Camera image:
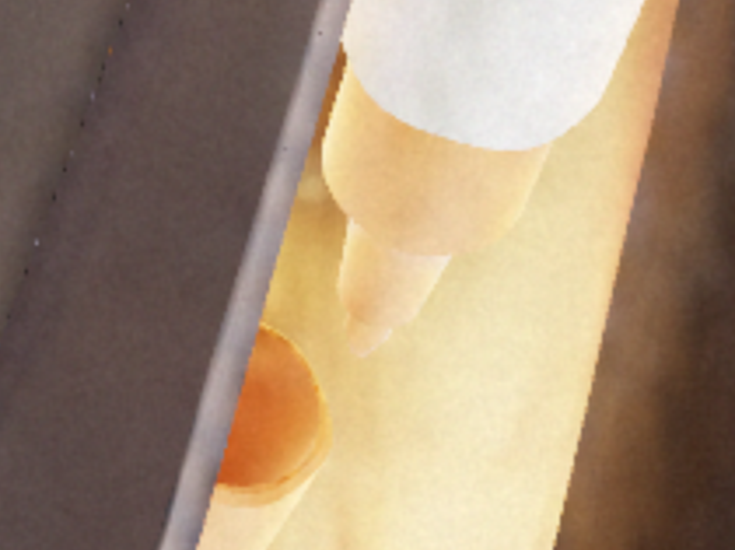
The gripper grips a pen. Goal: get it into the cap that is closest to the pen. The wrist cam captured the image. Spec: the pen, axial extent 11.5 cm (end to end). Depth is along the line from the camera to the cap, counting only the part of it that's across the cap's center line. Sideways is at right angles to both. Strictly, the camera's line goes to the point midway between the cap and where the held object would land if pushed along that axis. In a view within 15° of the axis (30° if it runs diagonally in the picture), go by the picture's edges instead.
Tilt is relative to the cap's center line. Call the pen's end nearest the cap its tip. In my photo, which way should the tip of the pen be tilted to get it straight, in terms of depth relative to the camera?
Toward the camera
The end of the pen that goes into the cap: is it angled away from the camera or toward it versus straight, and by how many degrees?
Away from the camera, 6°
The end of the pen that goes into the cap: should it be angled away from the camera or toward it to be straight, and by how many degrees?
Toward the camera, 6°
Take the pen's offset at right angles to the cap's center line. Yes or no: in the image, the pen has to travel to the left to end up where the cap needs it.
Yes
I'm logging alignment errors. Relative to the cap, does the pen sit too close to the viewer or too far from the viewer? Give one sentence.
It sits too far from the viewer.
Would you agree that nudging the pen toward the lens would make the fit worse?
No
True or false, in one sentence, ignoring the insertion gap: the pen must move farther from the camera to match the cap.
False, it must not move farther from the camera.
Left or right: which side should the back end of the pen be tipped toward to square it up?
Right
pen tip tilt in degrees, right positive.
8
